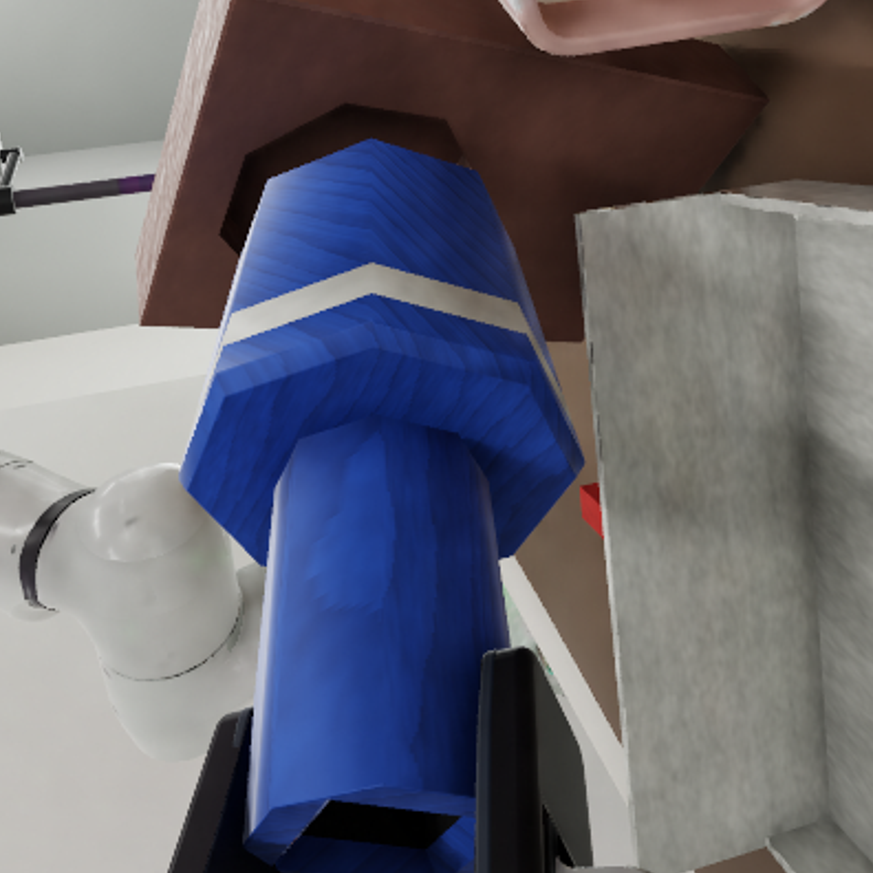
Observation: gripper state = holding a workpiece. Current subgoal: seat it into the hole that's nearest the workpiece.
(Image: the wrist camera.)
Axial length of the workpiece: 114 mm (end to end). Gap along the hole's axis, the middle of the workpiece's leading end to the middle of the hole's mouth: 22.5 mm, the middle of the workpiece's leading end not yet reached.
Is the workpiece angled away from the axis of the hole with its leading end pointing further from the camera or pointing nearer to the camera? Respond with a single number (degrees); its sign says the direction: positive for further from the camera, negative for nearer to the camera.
11.0

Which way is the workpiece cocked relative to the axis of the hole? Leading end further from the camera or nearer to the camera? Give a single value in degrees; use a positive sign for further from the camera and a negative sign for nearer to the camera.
11.0

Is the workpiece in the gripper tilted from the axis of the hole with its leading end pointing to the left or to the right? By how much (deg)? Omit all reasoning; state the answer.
Right, 10.9 degrees

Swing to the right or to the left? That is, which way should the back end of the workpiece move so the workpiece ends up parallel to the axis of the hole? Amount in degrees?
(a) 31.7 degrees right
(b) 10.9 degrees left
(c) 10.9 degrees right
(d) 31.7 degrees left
c

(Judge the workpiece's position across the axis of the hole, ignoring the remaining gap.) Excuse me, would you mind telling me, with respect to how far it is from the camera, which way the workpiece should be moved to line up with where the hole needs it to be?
Farther from the camera

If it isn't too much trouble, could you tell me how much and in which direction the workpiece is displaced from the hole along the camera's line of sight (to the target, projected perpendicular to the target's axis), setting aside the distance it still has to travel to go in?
6.0 mm toward the camera

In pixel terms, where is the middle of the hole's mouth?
[352, 209]

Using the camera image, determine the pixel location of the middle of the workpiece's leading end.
[377, 255]

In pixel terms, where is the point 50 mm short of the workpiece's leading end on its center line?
[380, 429]

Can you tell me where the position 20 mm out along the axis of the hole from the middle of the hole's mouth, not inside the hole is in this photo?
[370, 266]

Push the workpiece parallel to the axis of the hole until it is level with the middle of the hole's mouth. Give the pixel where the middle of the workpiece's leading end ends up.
[355, 190]

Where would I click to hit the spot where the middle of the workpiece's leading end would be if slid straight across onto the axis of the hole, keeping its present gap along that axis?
[373, 274]

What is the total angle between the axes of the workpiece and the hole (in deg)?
15.4 degrees
